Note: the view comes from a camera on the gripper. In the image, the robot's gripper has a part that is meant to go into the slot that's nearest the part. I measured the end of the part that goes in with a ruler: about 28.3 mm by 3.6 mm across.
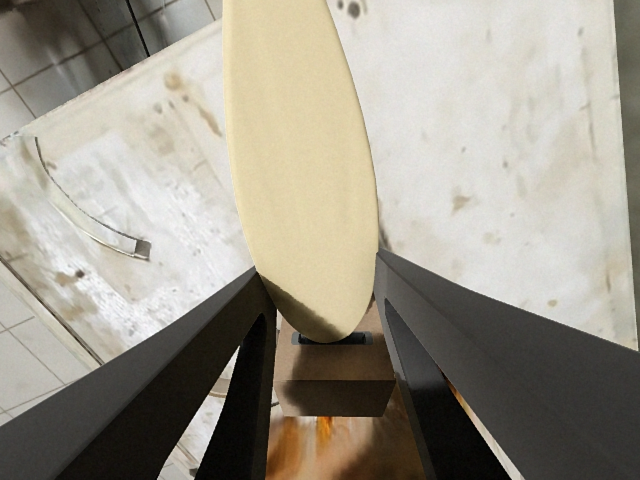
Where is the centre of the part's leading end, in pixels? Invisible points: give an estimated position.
[332, 338]
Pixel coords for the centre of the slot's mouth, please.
[331, 338]
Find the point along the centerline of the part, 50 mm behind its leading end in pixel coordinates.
[318, 258]
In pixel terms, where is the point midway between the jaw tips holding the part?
[321, 270]
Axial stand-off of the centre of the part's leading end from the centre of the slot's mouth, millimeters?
6 mm
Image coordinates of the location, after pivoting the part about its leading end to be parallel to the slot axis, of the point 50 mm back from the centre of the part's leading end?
[332, 243]
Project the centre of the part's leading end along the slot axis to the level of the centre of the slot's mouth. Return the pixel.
[332, 345]
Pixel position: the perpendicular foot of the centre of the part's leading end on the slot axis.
[331, 330]
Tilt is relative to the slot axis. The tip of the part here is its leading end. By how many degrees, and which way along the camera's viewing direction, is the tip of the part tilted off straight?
6.9° away from the camera
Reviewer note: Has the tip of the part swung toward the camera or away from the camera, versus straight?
The tip has swung 6.9° away from the camera.
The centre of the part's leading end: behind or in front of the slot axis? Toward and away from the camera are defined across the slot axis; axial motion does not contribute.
In front
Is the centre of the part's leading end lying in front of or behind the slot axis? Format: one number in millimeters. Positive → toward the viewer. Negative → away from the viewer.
4
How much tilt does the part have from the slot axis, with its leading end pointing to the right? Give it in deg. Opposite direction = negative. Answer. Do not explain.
4.4
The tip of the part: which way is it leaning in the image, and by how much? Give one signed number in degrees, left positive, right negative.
-4.4°
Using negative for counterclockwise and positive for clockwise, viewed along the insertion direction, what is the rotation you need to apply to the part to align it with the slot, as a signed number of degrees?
+9.4°
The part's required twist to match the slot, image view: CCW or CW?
CW
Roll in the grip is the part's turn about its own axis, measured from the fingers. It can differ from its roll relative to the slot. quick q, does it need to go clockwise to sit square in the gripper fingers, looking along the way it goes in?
yes
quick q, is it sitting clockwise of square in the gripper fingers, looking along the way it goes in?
no
